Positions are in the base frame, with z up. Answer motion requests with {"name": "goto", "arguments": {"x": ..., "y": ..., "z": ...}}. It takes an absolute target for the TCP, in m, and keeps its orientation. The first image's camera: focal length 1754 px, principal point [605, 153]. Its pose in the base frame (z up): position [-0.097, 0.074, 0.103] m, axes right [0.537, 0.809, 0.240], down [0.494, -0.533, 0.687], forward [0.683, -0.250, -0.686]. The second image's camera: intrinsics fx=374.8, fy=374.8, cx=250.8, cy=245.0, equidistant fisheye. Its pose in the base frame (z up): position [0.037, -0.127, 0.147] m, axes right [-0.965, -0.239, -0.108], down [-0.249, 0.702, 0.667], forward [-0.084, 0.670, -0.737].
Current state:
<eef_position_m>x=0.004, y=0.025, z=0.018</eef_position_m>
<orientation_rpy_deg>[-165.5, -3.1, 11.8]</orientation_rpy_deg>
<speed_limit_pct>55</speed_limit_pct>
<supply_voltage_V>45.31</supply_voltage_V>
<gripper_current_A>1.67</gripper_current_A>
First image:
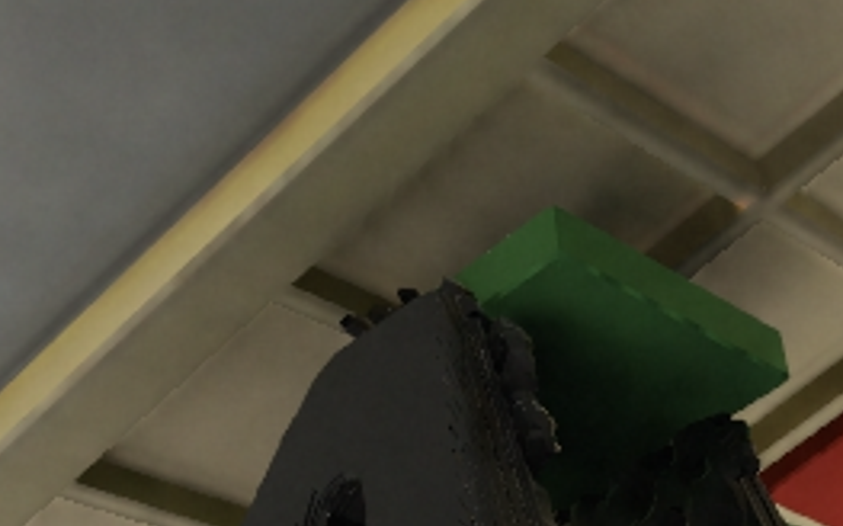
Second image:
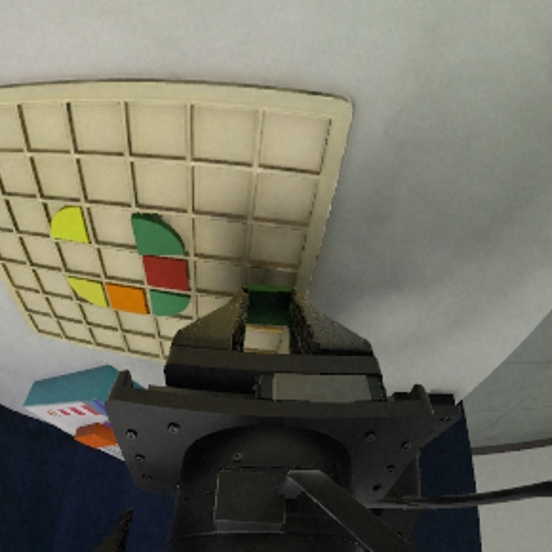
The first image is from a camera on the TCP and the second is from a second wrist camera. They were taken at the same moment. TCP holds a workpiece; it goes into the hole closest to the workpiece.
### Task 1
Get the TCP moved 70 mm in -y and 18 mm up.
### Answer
{"name": "goto", "arguments": {"x": 0.004, "y": -0.045, "z": 0.036}}
